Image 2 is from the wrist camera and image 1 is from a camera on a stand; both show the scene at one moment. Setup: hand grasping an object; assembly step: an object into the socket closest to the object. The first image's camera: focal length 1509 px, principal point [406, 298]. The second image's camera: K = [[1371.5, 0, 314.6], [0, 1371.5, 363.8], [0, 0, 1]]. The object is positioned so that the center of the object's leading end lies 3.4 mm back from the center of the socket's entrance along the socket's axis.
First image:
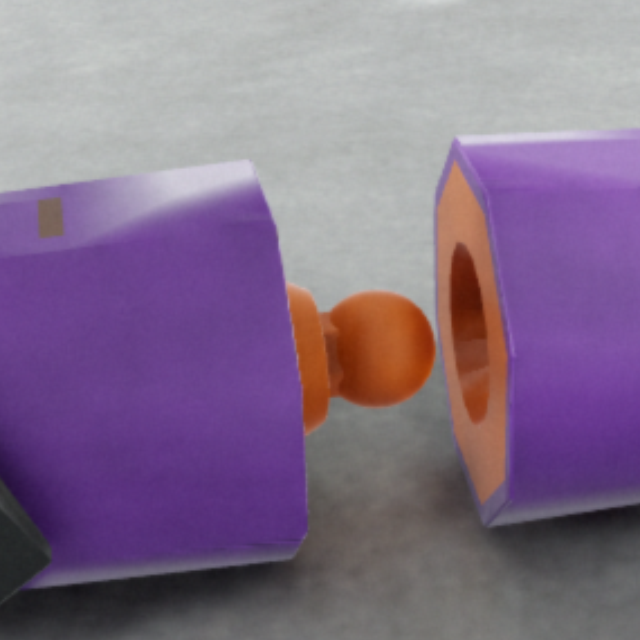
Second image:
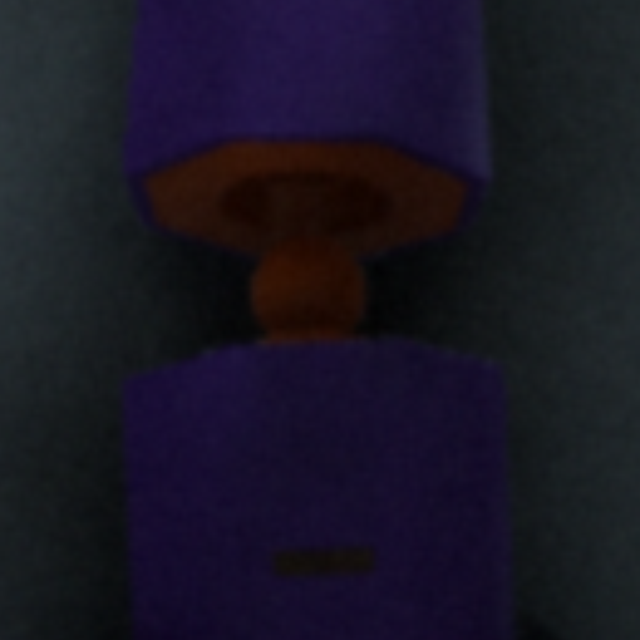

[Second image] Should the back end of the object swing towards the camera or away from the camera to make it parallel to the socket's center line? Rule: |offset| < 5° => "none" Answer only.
none
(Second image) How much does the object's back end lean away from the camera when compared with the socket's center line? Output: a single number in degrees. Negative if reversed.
-1
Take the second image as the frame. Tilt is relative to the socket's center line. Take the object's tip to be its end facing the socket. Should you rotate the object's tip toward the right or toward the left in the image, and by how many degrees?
Toward the right, 3°
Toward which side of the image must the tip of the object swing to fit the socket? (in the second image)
Right
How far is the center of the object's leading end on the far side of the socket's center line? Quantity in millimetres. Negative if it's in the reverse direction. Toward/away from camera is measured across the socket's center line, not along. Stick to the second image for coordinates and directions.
0.4
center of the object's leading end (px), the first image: [433, 341]
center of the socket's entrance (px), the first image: [469, 333]
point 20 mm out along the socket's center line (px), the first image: [254, 357]
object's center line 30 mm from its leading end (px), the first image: [106, 382]
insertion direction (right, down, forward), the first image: [0.98, -0.11, 0.14]
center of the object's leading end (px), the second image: [306, 238]
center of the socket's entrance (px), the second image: [306, 203]
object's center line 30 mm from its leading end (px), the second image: [319, 549]
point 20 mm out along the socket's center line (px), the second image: [302, 406]
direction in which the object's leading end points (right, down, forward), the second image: [-0.04, -0.97, 0.25]
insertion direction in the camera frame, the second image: [0.02, -0.97, 0.23]
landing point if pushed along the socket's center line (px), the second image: [306, 205]
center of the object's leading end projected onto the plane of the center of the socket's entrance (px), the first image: [469, 337]
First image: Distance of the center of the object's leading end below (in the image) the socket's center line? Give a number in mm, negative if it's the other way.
0.4
